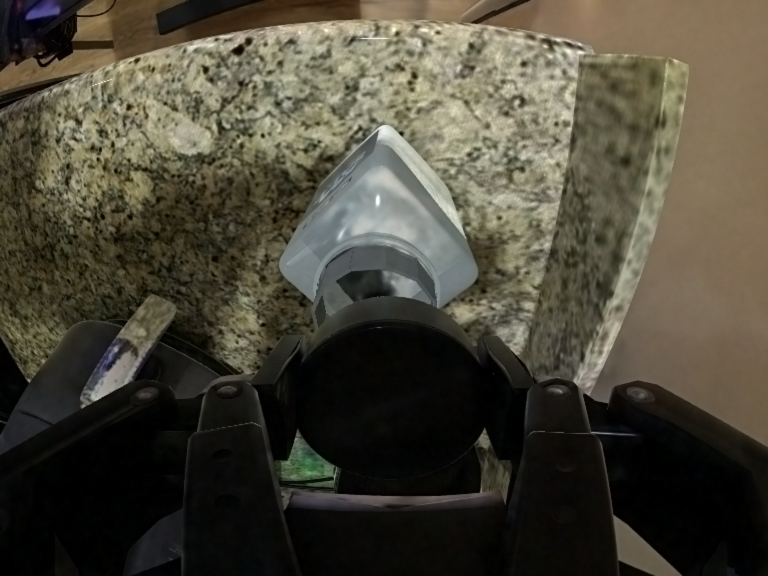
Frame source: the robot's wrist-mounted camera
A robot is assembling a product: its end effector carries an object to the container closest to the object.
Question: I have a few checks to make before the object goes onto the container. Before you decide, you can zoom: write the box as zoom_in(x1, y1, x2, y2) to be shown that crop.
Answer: zoom_in(290, 180, 590, 480)
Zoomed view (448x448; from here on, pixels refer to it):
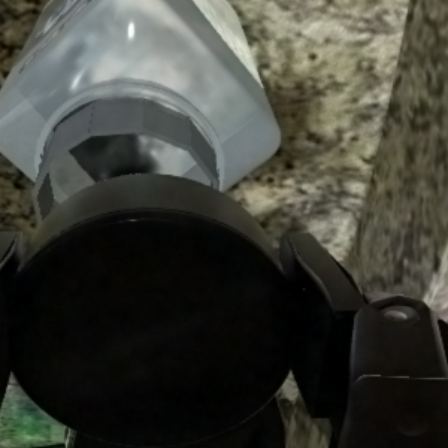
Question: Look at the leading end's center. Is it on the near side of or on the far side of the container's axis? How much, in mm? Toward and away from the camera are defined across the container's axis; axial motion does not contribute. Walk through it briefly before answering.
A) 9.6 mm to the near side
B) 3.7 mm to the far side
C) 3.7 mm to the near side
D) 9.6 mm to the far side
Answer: Leading end at [151, 295], container at [126, 210]
Gap along the axis ≈ 33.3 mm
Pushed straight on, it lands at [152, 200]
Its miss has a component of 11.6 px to the near side
Scale that way ≈ 3.1 px/mm
Offset = 11.6 / 3.1 = 3.7 mm
Answer: C
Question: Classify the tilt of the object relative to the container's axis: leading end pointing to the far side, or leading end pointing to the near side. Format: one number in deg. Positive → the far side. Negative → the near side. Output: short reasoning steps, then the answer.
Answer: Leading end at [151, 295]
10 mm back along its center line: [151, 323]
If it were straight, that would be at [151, 331]
The difference has a component of 7.0 px to the near side
At about 3.28 px/mm, that's 7.0 / 3.28 = 2.1 mm
Its rear end leans asin(2.1 / 10) = 12° that way, so its leading end points to the far side
Answer: 12
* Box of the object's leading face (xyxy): [20, 172, 280, 390]
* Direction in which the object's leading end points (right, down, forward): [0.01, -0.35, 0.94]
